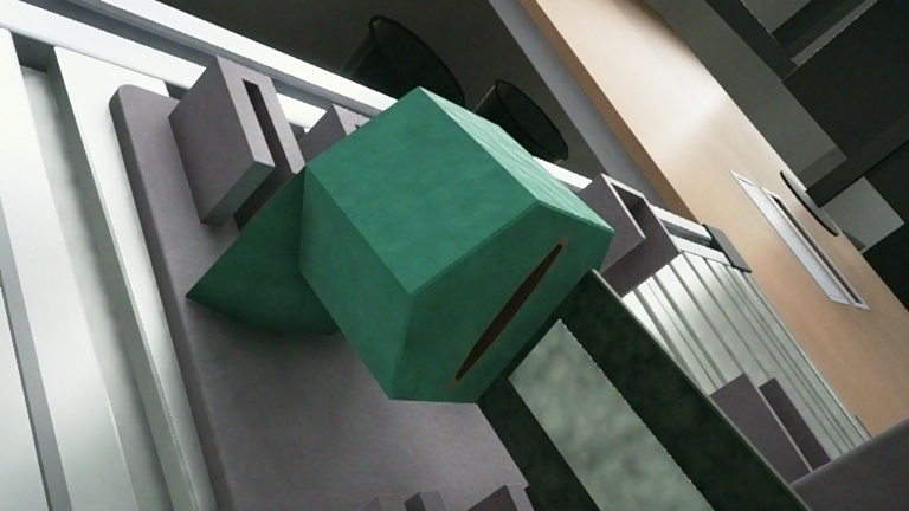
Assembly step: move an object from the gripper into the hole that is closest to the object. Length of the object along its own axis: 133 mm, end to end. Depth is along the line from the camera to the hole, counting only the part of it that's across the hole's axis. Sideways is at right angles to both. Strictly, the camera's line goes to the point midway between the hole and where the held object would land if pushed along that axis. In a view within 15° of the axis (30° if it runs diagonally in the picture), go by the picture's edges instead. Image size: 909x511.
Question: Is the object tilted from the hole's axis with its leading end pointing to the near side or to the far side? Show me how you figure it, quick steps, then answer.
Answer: If it were straight, the object would be seen about 63° from end-on
It's seen about 59° from end-on
Its tail end leans 63 - 59 = 4° to the near side, so its leading end points to the far side
Answer: far side

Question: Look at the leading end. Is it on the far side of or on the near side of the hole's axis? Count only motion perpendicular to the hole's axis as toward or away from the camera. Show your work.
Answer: Leading end at x=533, y=338, hole at x=506, y=315
Gap along the axis ≈ 8.5 mm
Pushed straight in, it lands at x=504, y=305
Its miss has a component of 8.2 px to the near side
Scale that way ≈ 2.85 px/mm
Offset = 8.2 / 2.85 = 2.9 mm
Answer: near side

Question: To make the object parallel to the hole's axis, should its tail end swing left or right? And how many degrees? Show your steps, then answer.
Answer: Leading end at x=533, y=338
30 mm back along its center line: x=641, y=480
If it were straight, that would be at x=654, y=474
The difference has a component of 13.8 px left
At about 6.82 px/mm, that's 13.8 / 6.82 = 2.0 mm
Its tail end leans asin(2.0 / 30) = 4° that way, so its leading end points right
Answer: right, 4 degrees
